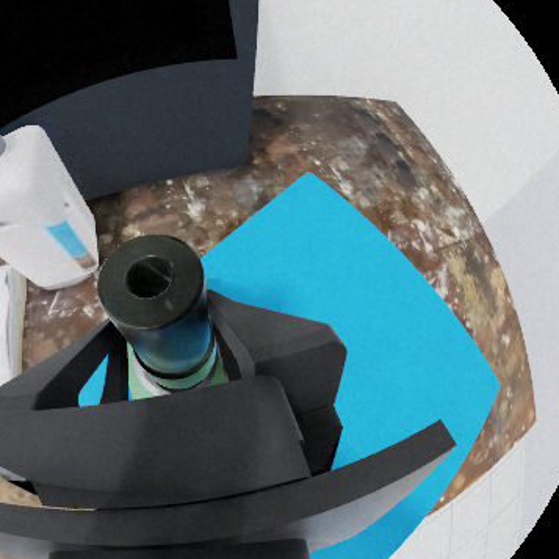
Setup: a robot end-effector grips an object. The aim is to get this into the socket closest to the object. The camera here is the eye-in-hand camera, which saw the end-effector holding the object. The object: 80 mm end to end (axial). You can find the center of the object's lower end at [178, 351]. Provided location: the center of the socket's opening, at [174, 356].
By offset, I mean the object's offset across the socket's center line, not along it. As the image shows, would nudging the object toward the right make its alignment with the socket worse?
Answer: Yes

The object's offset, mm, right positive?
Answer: 4 mm

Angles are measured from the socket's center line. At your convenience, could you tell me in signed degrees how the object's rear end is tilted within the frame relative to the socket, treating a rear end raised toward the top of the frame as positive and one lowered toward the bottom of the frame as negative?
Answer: +10°

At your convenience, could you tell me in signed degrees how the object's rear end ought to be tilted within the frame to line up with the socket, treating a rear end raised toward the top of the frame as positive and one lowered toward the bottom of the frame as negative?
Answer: -10°

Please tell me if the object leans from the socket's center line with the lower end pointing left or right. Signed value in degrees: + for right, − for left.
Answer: 2

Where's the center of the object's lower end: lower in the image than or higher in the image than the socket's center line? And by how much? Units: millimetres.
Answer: 1 mm higher

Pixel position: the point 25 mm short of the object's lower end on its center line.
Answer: [172, 336]

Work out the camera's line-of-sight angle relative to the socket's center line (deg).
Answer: 9

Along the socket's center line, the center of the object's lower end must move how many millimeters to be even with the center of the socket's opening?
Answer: Can't tell exactly when looking along the axis: about 2 to 22 mm. A look from the side would settle it.

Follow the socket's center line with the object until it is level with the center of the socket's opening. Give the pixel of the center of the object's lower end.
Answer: [180, 355]

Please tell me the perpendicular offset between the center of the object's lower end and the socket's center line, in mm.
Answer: 4
